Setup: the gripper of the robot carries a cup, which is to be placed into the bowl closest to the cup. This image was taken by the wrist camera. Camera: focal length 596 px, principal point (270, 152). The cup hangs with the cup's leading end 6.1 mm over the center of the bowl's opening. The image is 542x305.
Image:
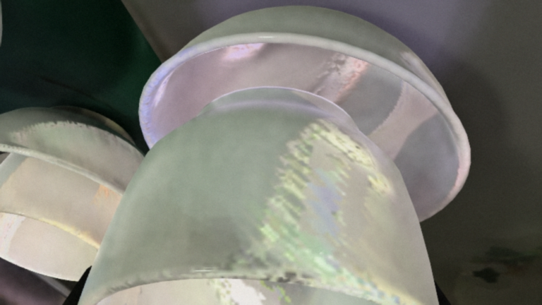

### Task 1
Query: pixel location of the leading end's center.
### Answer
(276, 142)
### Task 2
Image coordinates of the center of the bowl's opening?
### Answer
(297, 158)
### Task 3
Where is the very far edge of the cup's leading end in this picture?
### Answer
(267, 186)
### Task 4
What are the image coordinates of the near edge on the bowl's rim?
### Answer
(325, 50)
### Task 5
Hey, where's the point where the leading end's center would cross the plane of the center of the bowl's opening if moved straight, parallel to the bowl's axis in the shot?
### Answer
(280, 122)
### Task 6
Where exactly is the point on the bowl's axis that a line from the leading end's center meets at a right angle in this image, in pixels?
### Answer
(293, 177)
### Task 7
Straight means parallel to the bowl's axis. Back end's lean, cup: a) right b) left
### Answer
a
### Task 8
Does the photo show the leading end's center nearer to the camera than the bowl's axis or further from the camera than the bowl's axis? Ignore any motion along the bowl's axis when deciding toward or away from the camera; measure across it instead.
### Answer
nearer
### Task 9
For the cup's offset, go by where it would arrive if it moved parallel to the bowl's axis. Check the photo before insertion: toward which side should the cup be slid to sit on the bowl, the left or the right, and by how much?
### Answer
The right, 6 mm
